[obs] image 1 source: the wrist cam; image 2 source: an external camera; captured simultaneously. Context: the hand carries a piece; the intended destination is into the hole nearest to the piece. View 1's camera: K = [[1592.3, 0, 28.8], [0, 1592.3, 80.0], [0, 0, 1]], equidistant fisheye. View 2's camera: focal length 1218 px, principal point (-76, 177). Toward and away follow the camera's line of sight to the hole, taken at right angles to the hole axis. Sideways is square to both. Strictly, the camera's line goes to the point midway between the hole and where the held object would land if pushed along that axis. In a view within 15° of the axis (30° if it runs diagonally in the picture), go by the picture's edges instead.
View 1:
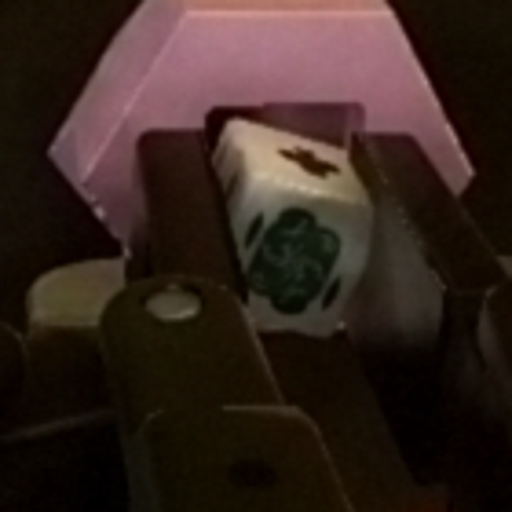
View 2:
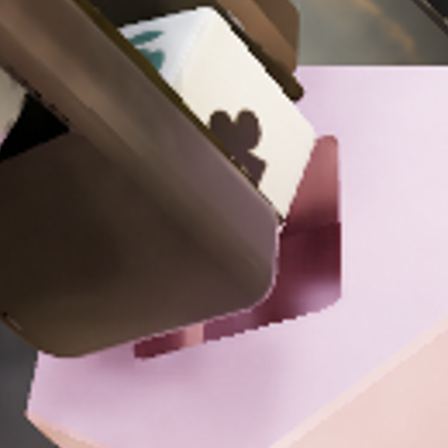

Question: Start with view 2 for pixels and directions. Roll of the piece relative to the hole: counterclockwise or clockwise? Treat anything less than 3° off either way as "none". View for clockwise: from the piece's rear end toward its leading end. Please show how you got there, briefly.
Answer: Across its leading end, its midline runs from (175, 299) to (246, 143)
Matched to the hole, that would run from (203, 295) to (219, 150)
So it's rolled about 19° clockwise
=> Clockwise
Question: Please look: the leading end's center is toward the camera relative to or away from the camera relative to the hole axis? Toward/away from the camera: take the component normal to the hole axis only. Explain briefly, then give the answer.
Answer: View 2: leading end at (212, 219), hole at (235, 246)
View 1: leading end at (268, 195), hole at (281, 179)
Let g be the gap along the axis, d the offset away from view 2's camera, and s the offset to the right in view 2
s ≈ 0.1 mm
In view 2 it looks 2.9 mm out along the axis: 0.78 g + 0.62 d = 2.9
In view 1 it looks -2.0 mm across the axis (right is positive): -0.98 d - 0.18 s = -2.0
Solving: g = 2.1 mm, d = 2.0 mm
=> Away
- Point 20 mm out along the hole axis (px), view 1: (312, 258)
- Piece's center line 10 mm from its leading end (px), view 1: (282, 235)
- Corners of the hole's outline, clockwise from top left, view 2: (151, 199), (343, 128), (341, 304), (126, 364)
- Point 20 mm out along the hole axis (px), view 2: (91, 83)
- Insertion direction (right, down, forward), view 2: [0.65, 0.62, 0.44]
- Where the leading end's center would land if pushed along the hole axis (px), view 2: (225, 233)
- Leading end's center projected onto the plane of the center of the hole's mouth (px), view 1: (265, 188)
